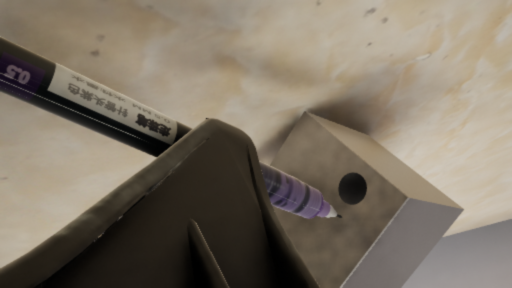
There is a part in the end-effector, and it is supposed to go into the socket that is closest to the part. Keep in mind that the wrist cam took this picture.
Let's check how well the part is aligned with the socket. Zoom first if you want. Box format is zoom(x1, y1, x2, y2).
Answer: zoom(250, 118, 420, 288)
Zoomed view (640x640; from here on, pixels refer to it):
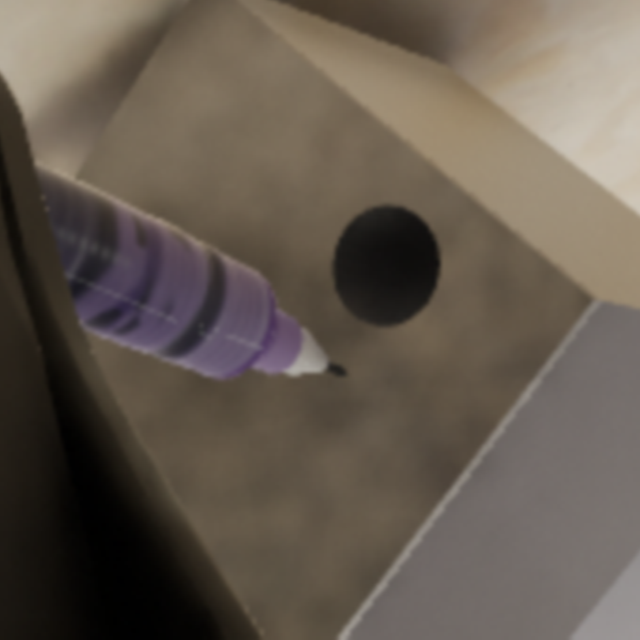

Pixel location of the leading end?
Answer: [345, 374]

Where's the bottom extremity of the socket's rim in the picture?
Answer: [376, 326]

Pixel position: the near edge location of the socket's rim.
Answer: [439, 272]

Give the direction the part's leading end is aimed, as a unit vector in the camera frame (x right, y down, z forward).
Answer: [0.72, 0.36, 0.60]

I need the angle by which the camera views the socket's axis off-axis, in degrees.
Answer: 31 degrees

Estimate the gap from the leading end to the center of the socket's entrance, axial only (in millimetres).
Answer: 2.3 mm

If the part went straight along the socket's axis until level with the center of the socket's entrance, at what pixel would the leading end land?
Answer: [360, 376]

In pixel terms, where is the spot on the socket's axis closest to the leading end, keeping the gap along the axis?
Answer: [371, 262]

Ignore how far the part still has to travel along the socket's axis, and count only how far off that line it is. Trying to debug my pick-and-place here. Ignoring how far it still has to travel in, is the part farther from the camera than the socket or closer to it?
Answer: Farther

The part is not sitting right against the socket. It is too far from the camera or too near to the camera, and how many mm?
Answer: Too far from the camera, by 1.0 mm.

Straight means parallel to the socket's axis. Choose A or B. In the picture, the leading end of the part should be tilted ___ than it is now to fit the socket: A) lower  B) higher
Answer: B

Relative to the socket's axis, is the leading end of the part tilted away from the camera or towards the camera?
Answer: Towards

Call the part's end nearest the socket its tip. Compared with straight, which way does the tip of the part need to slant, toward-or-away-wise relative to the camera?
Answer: Away from the camera
